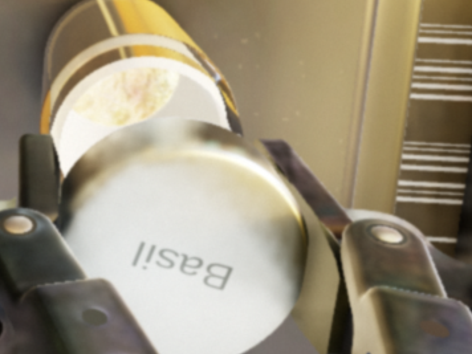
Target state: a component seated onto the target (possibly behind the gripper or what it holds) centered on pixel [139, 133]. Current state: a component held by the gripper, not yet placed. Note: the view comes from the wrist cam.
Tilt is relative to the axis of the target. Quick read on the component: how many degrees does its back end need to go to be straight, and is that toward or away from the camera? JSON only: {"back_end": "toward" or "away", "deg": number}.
{"back_end": "toward", "deg": 6.7}
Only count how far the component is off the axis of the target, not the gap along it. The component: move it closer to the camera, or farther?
Closer
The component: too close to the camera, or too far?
Too far
